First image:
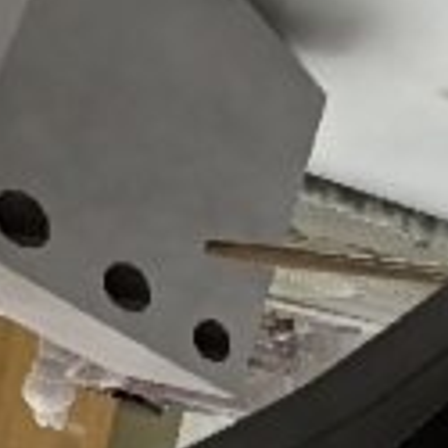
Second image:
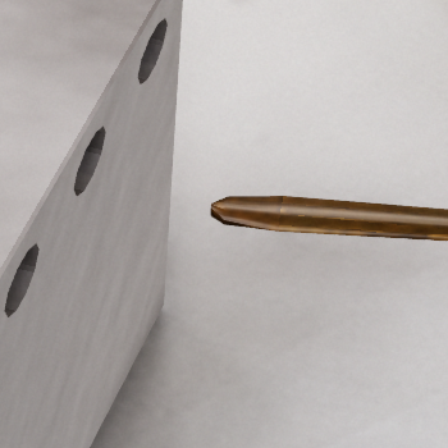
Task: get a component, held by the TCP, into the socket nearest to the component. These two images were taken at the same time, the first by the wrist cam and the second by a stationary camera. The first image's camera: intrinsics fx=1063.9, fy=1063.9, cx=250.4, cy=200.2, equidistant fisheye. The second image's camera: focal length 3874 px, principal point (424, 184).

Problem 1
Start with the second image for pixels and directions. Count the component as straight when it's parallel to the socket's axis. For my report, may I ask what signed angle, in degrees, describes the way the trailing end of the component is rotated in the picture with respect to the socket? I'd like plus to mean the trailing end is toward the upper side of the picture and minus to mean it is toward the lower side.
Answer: +10°
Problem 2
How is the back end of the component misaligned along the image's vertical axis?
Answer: Tilted up
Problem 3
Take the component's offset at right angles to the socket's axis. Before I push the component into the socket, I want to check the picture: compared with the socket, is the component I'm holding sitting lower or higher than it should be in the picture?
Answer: lower
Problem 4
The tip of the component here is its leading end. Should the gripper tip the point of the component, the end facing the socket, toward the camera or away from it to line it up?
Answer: Away from it
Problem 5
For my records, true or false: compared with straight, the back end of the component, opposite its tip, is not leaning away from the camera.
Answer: False
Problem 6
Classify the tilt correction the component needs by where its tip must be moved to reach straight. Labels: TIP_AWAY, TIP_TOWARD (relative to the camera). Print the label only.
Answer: TIP_AWAY
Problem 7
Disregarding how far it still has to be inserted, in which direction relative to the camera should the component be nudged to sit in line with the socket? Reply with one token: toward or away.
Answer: toward
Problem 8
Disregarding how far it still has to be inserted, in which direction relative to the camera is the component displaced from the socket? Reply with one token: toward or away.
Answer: away
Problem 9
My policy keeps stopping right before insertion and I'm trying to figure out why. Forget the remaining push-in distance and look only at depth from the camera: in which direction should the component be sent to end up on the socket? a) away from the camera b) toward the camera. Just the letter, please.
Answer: b
